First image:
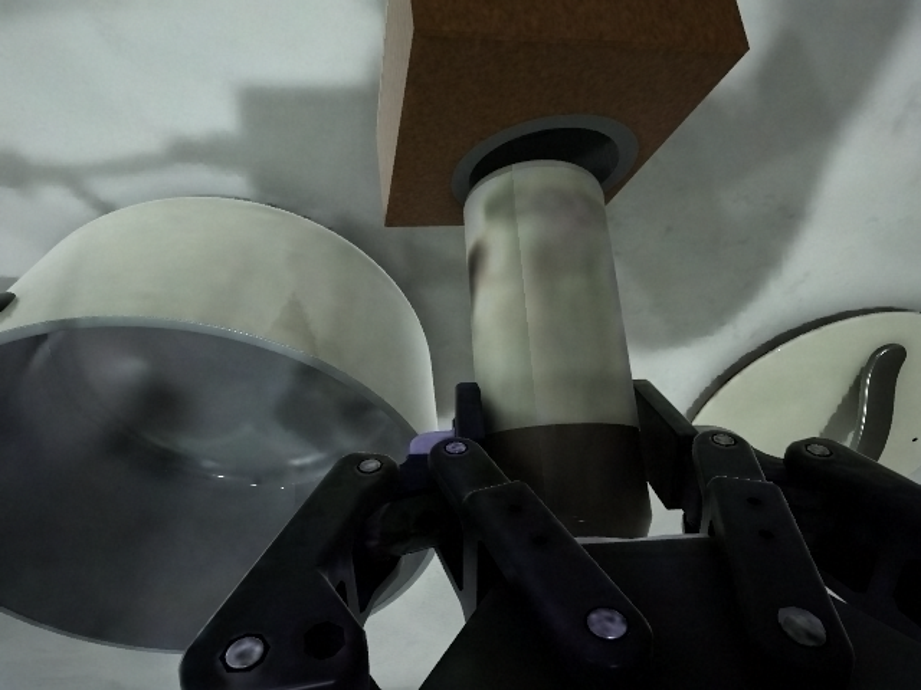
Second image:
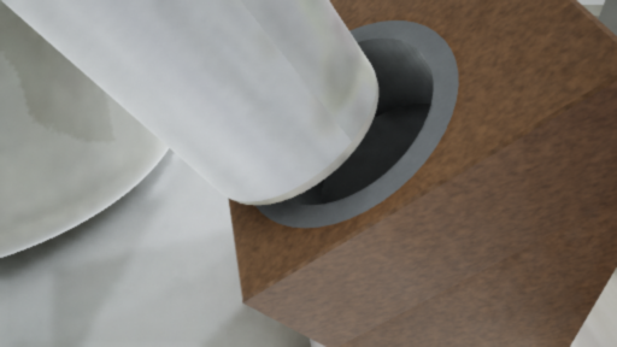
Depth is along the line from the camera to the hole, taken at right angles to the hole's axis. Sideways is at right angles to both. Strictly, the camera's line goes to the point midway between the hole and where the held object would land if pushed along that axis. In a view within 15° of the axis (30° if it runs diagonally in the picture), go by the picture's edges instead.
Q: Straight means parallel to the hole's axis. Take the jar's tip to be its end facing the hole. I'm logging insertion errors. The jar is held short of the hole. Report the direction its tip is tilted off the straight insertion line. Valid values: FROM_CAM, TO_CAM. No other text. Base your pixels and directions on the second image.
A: TO_CAM

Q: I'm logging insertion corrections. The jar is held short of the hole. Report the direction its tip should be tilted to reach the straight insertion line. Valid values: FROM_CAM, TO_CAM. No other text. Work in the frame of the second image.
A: FROM_CAM

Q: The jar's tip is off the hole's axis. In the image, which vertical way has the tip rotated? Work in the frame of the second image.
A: Down

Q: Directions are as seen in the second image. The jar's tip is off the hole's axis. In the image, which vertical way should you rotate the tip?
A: Up

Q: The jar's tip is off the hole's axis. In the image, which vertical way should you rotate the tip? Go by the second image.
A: Up

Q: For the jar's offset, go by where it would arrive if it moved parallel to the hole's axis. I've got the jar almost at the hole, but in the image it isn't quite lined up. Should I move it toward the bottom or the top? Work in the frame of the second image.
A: top

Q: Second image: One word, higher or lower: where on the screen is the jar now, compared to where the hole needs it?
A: lower

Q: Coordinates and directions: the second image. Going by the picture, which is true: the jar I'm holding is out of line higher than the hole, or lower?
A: lower

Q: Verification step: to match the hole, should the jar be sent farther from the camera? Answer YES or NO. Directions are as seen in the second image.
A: NO
